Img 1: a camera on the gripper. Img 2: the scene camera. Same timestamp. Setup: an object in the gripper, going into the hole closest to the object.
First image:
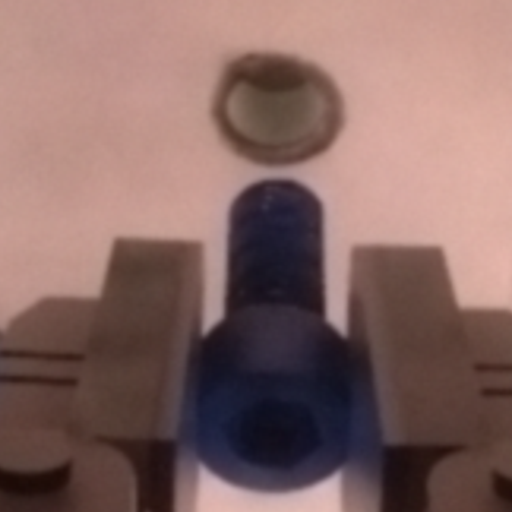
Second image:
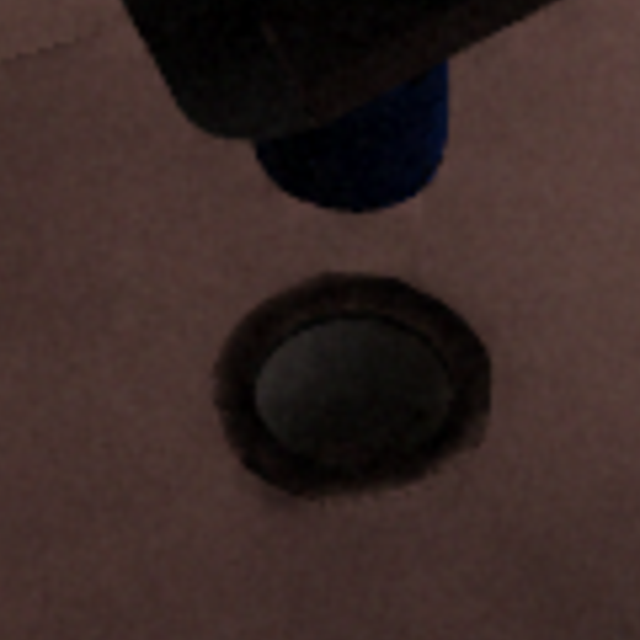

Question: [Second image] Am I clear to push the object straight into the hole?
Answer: Yes. It's lined up and straight, so guide it straight in.
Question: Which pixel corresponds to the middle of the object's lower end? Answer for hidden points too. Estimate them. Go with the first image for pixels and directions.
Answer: [276, 213]
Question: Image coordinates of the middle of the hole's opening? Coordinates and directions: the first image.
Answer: [275, 110]
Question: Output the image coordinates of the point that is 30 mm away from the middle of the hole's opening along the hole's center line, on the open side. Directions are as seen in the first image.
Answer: [268, 316]
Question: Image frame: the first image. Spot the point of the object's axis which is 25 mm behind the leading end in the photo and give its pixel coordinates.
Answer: [273, 408]
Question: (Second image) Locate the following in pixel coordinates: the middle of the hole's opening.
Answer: [353, 387]
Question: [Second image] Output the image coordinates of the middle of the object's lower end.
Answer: [350, 146]
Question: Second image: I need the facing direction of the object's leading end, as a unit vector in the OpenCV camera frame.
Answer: [-0.02, 0.58, 0.81]
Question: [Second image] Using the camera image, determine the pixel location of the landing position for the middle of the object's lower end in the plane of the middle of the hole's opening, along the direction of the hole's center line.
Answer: [351, 380]
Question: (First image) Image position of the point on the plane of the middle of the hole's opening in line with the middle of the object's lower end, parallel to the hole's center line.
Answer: [279, 111]
